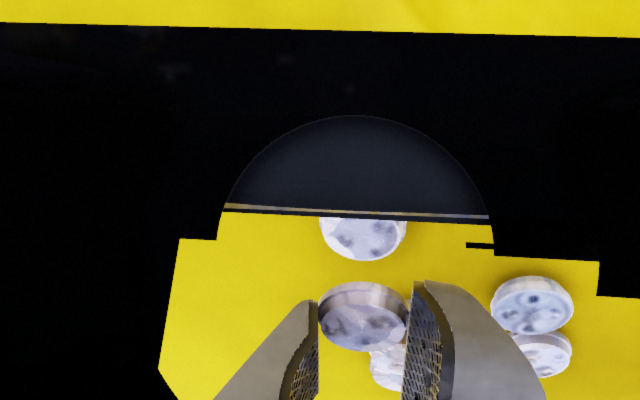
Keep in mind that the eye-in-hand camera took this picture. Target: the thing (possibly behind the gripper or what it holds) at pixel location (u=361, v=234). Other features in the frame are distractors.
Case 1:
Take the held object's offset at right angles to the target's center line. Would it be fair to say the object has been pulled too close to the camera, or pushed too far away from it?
pushed
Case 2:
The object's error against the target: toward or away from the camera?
Away
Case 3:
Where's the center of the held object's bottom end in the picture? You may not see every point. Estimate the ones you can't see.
(363, 309)
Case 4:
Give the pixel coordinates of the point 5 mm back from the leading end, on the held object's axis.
(362, 324)
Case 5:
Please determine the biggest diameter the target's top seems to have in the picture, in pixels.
79 px
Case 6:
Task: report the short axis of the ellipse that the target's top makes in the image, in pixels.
56 px
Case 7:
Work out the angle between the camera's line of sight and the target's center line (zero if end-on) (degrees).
45°
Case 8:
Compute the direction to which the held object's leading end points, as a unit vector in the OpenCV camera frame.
[0.10, -0.67, 0.73]
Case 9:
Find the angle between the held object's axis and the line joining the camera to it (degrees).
54°
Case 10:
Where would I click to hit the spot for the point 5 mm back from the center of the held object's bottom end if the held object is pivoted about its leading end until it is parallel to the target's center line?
(361, 324)
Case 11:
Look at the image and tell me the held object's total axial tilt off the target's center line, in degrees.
3°
